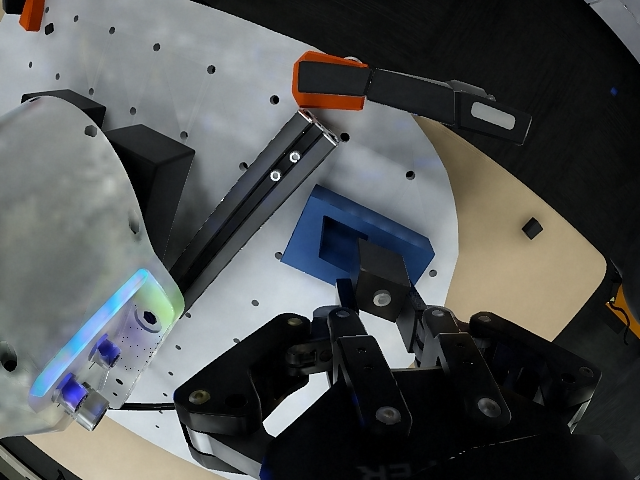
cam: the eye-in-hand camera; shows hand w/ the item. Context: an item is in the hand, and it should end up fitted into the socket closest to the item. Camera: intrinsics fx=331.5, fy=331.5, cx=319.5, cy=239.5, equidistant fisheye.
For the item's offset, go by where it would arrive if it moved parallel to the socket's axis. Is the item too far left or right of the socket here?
right
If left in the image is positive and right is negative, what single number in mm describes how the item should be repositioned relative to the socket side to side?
+16.5 mm
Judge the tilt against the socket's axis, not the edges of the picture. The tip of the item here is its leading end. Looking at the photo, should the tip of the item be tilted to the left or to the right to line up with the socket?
To the right.
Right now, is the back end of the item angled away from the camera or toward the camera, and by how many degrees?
Away from the camera, 10 degrees
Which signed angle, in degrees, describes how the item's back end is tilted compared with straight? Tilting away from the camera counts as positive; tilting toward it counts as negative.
+10°
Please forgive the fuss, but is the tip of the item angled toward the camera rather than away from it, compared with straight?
Yes
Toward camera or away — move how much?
7.0 mm toward the camera.
